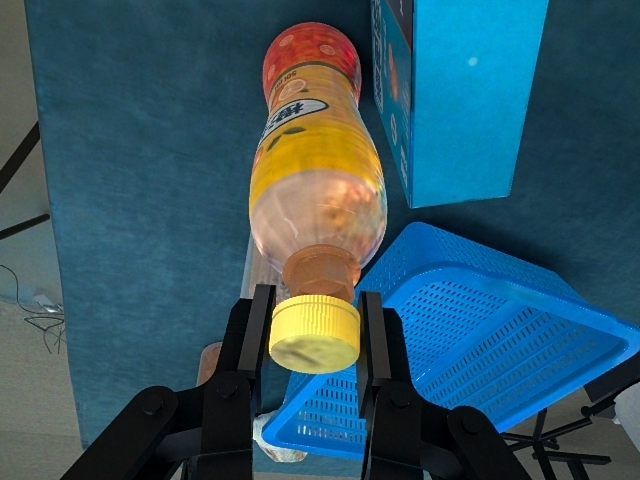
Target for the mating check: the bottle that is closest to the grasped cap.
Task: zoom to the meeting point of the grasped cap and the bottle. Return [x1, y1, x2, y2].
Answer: [220, 200, 430, 410]
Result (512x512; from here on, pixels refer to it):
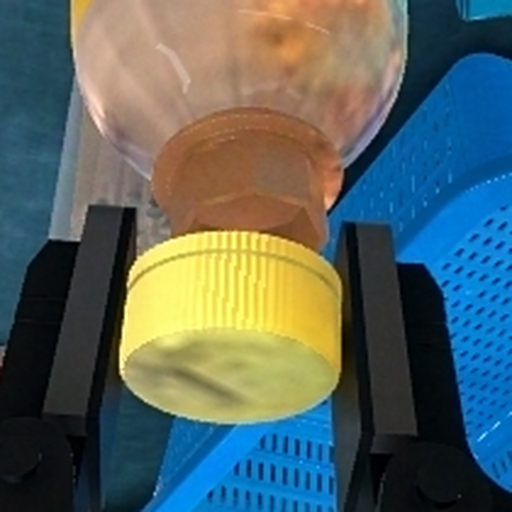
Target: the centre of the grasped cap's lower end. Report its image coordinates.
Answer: [234, 288]
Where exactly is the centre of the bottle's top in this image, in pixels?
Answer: [250, 240]
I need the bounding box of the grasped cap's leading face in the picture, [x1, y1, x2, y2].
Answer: [127, 229, 341, 339]
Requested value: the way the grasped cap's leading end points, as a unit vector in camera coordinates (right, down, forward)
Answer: [0.03, -0.76, 0.64]
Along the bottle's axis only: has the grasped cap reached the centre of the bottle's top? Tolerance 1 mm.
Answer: no
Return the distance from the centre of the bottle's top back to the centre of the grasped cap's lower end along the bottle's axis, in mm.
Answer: 15.9 mm
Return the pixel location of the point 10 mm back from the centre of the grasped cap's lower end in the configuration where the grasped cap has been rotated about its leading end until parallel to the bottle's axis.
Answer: [237, 349]
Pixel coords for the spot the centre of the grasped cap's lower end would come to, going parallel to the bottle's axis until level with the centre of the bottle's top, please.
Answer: [229, 203]
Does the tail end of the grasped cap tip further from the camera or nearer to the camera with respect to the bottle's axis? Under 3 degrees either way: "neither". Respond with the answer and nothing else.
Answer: further
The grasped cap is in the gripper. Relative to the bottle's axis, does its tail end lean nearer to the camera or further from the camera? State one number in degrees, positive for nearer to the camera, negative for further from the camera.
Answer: -6
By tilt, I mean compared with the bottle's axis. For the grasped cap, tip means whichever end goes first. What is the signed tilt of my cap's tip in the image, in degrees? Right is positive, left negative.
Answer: 5°
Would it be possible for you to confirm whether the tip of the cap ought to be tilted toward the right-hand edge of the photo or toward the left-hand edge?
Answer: It ought to be tilted toward the left-hand edge.
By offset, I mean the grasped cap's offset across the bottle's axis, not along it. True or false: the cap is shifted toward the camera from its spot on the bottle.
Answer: True
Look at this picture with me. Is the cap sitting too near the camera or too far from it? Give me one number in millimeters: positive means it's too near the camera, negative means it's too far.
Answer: +9.3 mm
